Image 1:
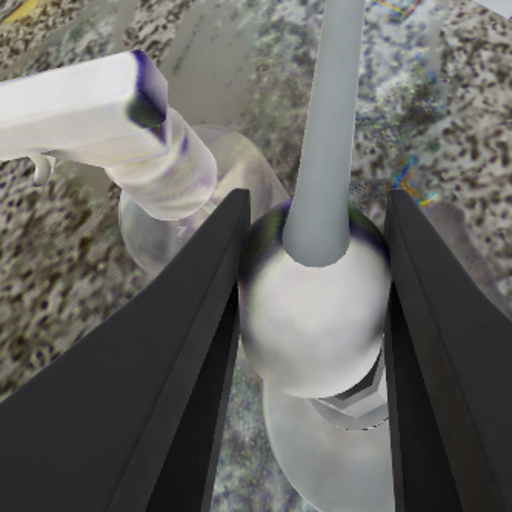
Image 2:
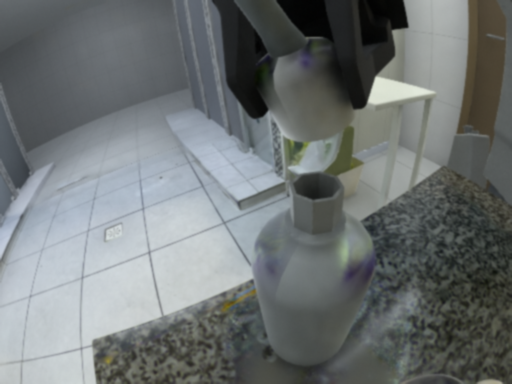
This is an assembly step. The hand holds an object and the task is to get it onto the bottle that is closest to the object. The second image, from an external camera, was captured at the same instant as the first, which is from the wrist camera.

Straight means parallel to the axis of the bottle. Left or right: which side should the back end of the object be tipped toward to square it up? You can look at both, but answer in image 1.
Left
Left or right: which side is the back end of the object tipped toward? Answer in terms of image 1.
Right
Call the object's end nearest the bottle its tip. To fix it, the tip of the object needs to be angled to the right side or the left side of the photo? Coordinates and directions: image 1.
It needs to be angled to the right side.
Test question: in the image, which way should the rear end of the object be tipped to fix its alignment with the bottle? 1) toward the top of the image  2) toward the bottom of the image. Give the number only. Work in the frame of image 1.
2
